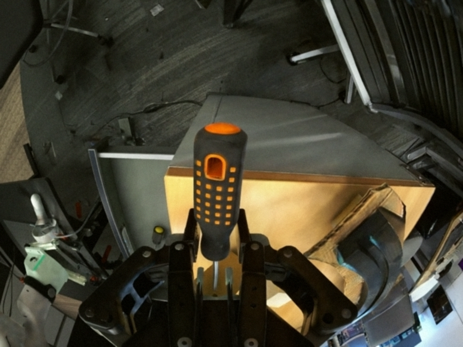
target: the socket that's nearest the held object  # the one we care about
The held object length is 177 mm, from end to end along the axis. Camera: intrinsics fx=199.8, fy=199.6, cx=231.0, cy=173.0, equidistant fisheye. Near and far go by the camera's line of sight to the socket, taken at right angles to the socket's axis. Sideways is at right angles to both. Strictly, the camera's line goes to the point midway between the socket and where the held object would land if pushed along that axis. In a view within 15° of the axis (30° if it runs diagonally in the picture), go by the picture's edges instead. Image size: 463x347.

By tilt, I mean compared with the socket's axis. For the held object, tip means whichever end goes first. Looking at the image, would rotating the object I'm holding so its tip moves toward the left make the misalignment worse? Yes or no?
No
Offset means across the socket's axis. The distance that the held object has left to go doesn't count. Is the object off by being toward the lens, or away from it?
Away from the lens, 3.6 mm.
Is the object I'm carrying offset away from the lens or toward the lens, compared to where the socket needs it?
It's offset away from the lens.
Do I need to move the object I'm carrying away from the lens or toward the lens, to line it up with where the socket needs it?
I need to move it toward the lens.
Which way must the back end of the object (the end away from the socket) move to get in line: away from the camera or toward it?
Away from the camera
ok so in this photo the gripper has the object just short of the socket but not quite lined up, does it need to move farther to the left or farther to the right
farther to the right
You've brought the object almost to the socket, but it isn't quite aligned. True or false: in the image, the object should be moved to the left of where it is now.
False
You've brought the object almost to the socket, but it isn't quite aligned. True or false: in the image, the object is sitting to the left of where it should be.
True
